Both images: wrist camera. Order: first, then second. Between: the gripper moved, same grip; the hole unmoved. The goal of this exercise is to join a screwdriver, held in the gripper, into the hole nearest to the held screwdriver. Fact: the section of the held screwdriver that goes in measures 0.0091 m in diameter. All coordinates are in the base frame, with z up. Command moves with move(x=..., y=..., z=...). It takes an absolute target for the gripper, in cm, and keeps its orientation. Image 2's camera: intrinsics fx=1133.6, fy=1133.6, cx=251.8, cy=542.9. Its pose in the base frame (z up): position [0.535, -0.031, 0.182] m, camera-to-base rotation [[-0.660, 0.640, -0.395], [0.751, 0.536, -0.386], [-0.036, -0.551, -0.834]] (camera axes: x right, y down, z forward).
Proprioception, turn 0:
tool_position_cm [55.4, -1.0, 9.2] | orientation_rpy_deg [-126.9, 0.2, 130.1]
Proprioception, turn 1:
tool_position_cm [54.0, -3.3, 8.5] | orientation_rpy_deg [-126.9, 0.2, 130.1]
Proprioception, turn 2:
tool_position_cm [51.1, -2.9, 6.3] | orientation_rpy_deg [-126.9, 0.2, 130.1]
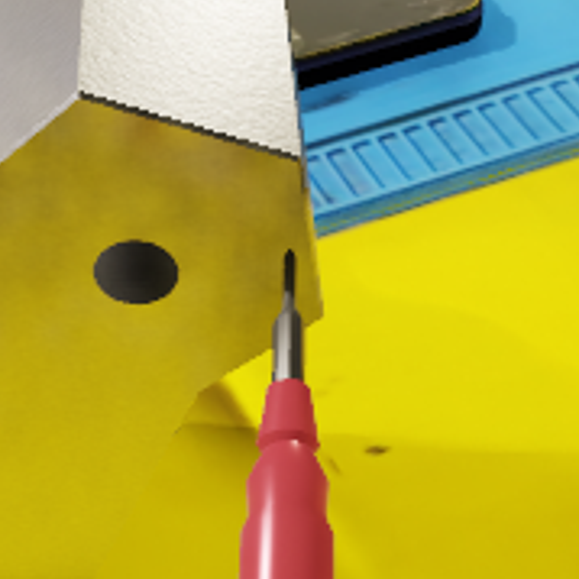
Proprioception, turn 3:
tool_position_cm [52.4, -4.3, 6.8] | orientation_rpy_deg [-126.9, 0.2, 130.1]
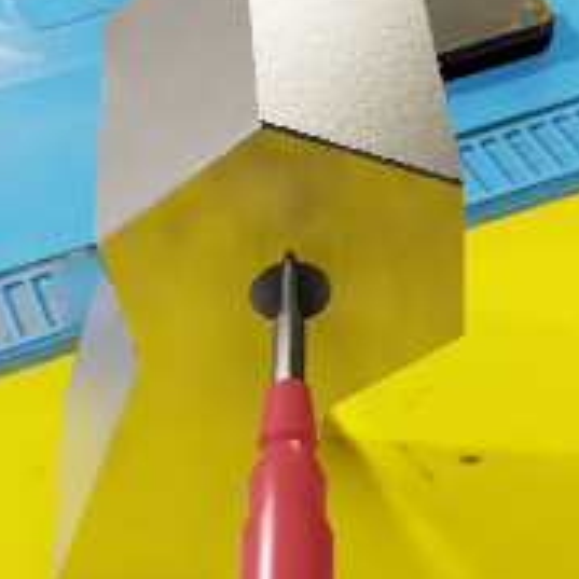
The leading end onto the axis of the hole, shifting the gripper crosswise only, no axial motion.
move(x=52.4, y=-4.3, z=5.9)
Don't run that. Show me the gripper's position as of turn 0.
[55.4, -1.0, 9.2]
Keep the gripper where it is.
move(x=52.4, y=-4.3, z=6.8)
